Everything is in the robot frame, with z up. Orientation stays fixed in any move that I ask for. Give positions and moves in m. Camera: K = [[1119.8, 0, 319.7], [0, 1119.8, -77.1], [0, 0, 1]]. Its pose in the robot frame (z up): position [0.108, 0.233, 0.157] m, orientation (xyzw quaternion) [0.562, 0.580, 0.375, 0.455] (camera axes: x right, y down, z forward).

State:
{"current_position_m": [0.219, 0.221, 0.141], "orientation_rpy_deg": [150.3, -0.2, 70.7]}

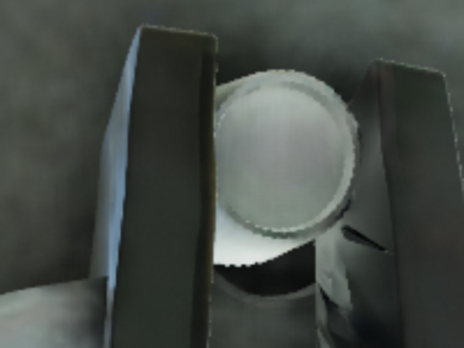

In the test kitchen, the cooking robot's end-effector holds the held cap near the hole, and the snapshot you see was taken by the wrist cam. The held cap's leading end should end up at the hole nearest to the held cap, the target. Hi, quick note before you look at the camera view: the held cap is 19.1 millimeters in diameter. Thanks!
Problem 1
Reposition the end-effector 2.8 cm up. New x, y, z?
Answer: [0.219, 0.221, 0.169]
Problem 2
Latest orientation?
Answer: [150.3, -0.2, 70.7]
